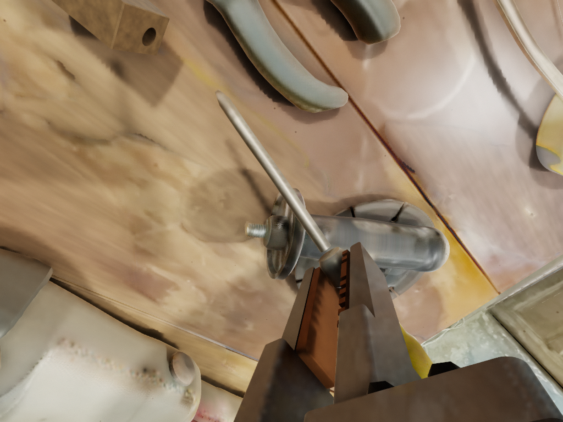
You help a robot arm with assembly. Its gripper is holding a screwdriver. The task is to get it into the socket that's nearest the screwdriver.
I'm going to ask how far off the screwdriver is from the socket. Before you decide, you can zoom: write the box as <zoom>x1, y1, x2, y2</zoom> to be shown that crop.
<zoom>110, 0, 340, 230</zoom>
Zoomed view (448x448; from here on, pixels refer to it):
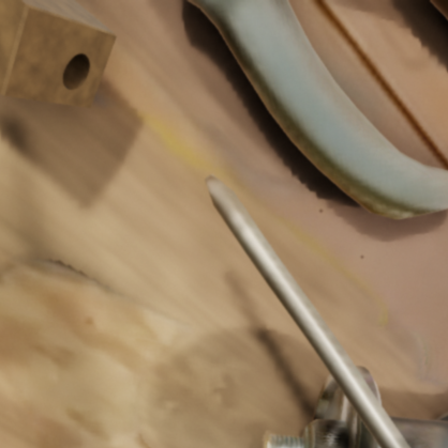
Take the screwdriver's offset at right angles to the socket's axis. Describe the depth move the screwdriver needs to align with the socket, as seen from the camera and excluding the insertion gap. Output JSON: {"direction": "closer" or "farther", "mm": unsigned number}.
{"direction": "farther", "mm": 2.1}
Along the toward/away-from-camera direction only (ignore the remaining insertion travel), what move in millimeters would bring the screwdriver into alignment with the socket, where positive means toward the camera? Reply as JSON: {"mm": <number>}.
{"mm": -2.1}
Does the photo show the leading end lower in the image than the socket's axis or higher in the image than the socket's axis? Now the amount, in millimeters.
0.5 mm higher
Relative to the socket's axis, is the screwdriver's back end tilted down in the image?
yes
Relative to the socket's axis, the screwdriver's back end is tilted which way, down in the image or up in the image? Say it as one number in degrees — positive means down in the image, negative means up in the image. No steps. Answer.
16
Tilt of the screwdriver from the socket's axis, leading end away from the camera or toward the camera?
away
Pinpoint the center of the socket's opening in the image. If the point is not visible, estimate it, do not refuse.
[76, 71]
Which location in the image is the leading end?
[208, 177]
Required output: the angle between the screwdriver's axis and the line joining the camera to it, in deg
64
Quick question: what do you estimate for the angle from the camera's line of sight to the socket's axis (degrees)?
54
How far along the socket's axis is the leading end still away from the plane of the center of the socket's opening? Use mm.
32.9 mm
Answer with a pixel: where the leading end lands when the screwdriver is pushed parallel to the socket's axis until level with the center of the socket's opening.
[71, 64]
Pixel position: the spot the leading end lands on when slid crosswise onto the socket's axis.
[210, 182]
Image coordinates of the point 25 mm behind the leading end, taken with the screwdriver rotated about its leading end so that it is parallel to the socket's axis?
[311, 261]
